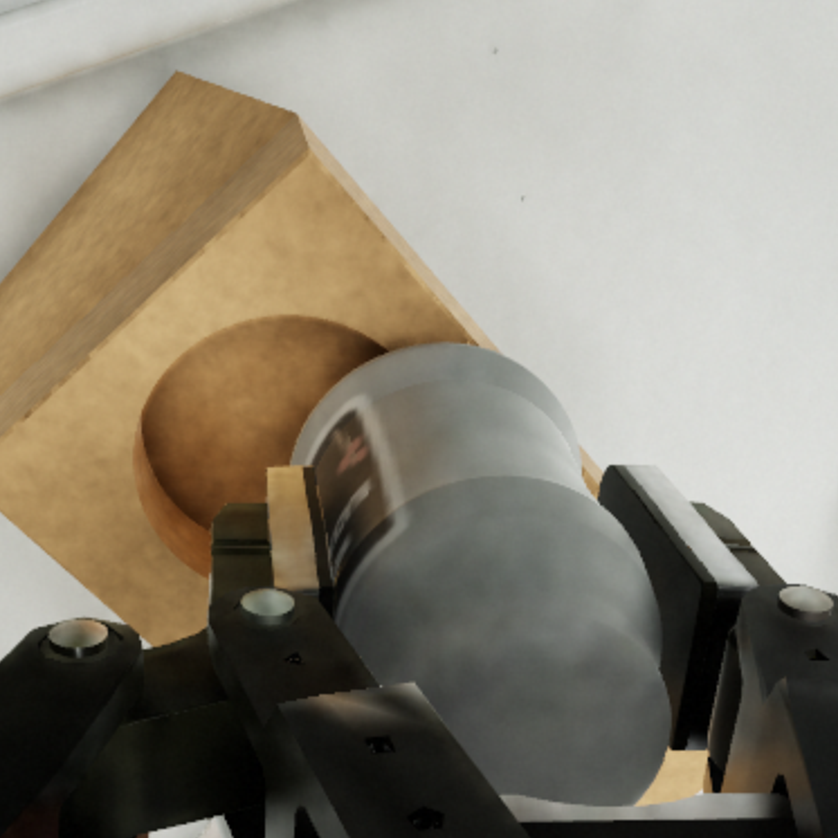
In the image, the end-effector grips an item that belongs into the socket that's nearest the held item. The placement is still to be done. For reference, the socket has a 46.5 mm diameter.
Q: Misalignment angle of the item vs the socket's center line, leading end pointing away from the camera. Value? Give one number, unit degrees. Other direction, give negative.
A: 0
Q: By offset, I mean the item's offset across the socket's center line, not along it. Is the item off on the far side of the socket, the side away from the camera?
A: Yes
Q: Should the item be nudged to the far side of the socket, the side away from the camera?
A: No
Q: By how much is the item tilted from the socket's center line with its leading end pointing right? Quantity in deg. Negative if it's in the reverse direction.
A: -1
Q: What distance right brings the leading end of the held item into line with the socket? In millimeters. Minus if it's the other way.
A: -21.0
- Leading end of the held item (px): (432, 482)
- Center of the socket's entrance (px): (286, 464)
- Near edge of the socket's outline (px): (248, 319)
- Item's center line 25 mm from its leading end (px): (461, 555)
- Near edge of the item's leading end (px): (405, 345)
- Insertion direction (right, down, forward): [-0.04, -0.45, 0.89]
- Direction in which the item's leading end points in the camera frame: [-0.06, -0.44, 0.89]
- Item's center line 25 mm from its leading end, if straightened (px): (459, 556)
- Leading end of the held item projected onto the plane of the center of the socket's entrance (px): (428, 470)
